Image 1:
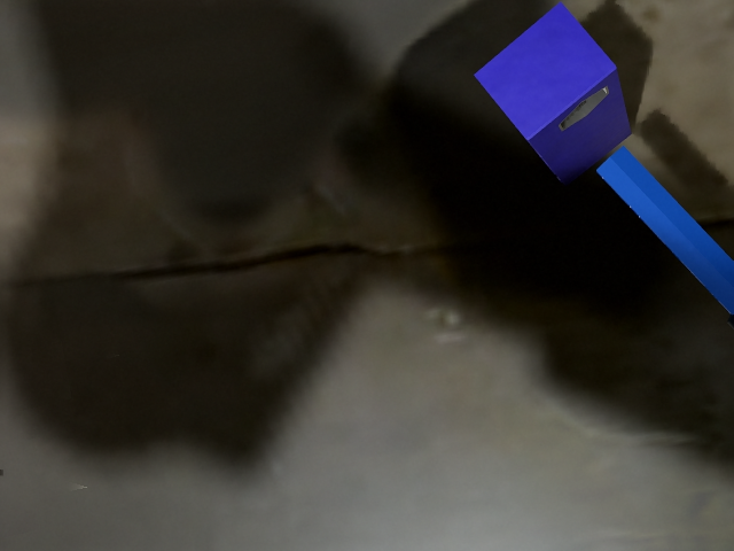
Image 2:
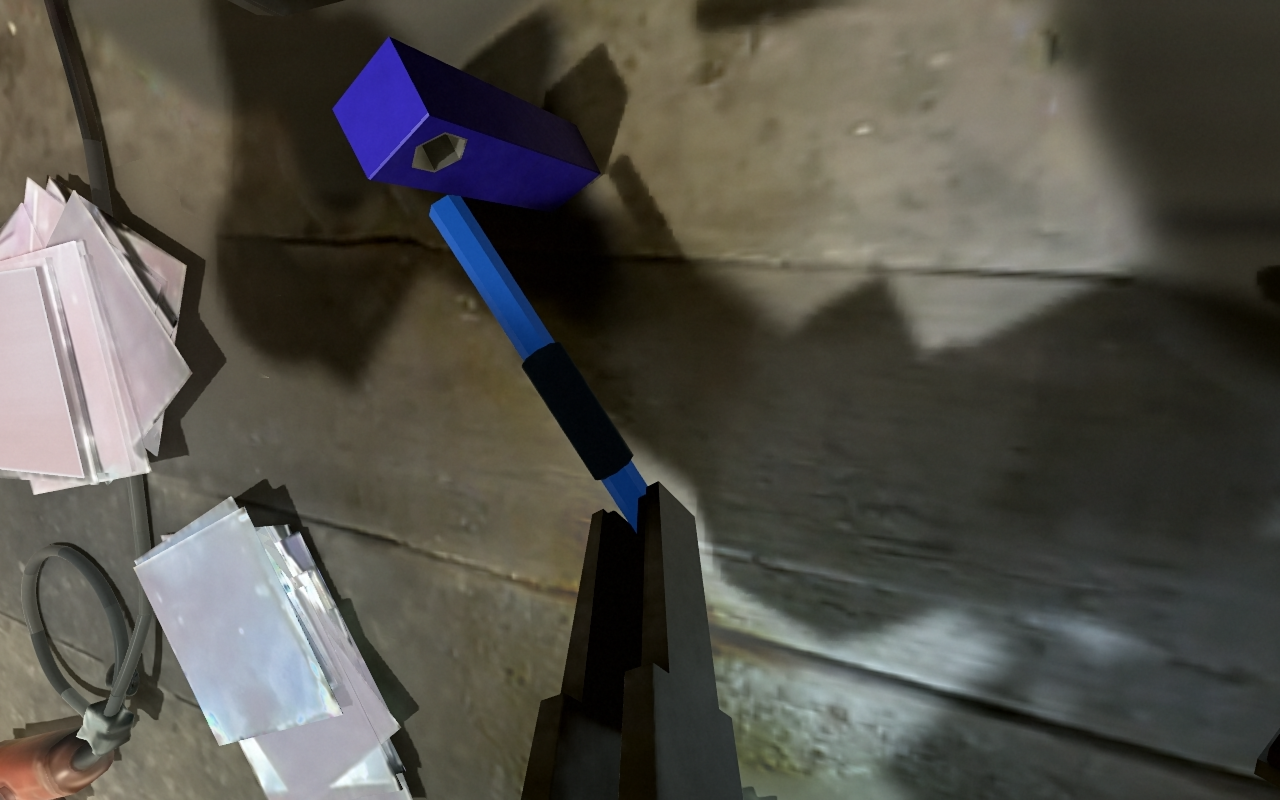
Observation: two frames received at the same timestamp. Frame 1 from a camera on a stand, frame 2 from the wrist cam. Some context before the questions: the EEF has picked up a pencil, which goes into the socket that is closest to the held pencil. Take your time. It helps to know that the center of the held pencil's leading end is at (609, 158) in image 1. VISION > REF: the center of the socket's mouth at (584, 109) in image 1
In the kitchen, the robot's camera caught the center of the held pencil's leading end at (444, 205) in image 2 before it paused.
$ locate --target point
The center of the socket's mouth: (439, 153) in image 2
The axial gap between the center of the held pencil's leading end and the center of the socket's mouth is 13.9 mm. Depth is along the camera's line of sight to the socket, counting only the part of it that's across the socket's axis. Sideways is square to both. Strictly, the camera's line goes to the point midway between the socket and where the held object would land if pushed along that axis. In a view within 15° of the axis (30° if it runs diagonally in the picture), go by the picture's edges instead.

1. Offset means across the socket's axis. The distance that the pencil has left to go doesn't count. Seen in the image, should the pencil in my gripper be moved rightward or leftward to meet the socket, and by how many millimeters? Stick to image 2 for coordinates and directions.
Rightward, 4.9 mm

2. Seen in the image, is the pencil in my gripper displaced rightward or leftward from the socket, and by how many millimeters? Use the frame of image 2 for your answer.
Leftward, 4.9 mm

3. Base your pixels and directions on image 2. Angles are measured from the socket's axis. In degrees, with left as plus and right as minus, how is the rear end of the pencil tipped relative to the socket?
-6°

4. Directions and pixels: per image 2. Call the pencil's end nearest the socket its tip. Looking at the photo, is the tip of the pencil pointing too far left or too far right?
It's pointing too far left.

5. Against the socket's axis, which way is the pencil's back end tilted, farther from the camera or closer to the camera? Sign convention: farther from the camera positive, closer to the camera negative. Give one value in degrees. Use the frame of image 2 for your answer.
1

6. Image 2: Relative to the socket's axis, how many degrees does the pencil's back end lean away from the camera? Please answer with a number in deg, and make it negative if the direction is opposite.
1

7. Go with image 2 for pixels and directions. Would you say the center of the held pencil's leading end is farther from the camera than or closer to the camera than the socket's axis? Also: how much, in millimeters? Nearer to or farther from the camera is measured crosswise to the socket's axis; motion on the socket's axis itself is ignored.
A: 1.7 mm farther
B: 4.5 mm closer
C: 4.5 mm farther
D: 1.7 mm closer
D

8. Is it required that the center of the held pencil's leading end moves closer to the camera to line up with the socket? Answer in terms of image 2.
no
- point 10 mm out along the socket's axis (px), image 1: (610, 140)
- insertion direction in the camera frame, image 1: [-0.58, -0.78, 0.22]
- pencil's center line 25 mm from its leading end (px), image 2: (498, 288)
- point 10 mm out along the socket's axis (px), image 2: (457, 187)
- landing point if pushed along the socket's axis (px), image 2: (419, 157)
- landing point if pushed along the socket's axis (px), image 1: (572, 113)

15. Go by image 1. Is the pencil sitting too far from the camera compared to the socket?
No
